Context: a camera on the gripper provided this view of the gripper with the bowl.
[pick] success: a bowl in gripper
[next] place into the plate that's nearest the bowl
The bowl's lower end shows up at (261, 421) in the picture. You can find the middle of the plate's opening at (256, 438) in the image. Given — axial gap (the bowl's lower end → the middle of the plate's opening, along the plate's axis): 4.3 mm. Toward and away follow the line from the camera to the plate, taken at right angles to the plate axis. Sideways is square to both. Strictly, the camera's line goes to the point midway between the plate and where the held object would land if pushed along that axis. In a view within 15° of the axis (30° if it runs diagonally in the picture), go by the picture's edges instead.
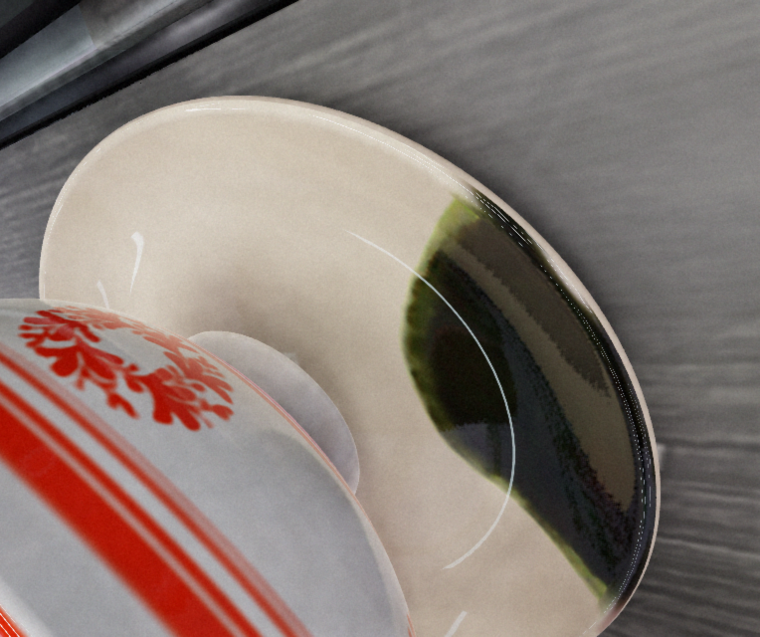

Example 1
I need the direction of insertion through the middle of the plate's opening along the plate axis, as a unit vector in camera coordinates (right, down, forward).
[0.53, -0.43, 0.73]
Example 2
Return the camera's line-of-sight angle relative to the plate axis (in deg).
52 deg
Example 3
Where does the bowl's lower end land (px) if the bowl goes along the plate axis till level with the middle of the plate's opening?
(271, 410)
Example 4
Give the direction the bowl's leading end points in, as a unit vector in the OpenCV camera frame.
[0.58, -0.51, 0.64]
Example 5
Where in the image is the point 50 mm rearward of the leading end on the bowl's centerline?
(81, 620)
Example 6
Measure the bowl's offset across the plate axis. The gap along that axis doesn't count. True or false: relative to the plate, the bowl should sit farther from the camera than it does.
True
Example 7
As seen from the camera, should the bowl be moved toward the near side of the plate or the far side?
far
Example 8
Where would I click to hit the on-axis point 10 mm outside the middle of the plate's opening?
(233, 465)
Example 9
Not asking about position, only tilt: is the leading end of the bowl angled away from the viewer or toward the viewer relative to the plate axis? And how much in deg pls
Toward, 7 deg
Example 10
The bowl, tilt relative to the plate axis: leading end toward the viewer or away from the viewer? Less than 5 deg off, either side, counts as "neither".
Toward
